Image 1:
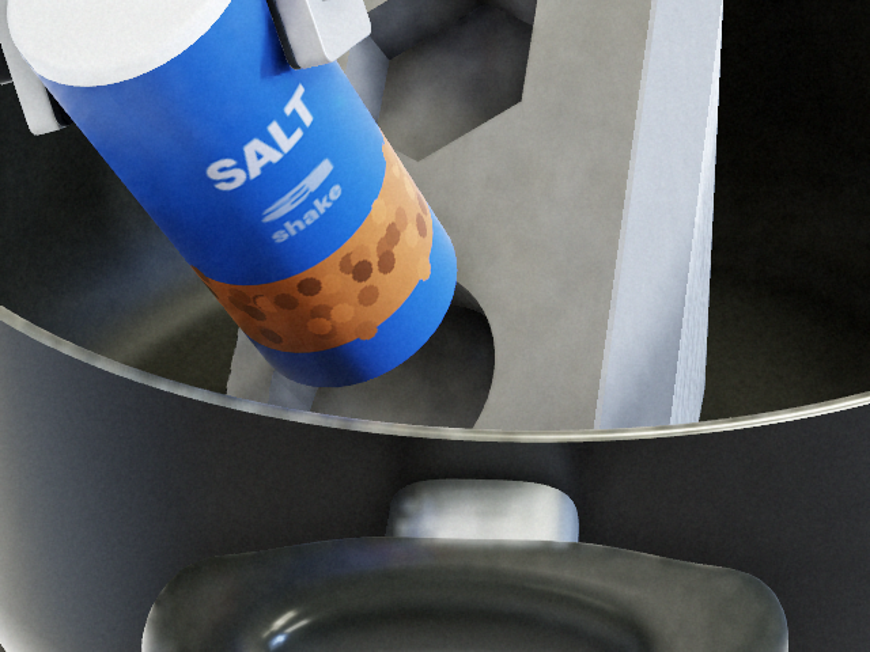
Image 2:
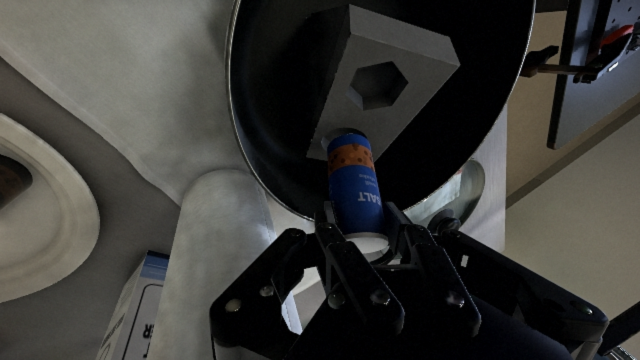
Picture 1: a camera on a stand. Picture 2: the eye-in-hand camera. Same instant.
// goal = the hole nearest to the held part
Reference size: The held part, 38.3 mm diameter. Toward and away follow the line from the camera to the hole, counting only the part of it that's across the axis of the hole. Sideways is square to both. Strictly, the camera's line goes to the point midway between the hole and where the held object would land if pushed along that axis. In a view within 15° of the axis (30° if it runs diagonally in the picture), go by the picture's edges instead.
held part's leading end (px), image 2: (348, 148)
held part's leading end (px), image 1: (355, 295)
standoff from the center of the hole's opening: 13.4 mm
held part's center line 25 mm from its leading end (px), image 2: (351, 170)
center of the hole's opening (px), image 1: (379, 379)
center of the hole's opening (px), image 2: (344, 143)
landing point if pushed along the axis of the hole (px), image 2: (347, 136)
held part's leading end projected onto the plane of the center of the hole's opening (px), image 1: (388, 328)
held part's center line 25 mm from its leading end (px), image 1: (297, 214)
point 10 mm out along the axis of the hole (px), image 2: (344, 151)
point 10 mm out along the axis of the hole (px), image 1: (354, 355)
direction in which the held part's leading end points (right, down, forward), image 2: [-0.02, -0.83, 0.55]
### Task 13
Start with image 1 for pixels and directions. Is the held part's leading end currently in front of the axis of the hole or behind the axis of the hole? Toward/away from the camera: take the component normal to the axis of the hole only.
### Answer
behind
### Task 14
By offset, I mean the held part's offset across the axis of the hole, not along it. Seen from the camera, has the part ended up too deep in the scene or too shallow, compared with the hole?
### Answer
Too deep
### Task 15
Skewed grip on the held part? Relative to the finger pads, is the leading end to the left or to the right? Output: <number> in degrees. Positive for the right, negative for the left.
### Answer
-1
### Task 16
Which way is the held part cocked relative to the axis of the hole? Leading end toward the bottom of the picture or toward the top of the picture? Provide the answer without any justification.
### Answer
down
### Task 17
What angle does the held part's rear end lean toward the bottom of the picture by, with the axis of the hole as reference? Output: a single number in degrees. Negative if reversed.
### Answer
-6
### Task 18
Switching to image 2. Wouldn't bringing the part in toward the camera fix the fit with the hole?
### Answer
No
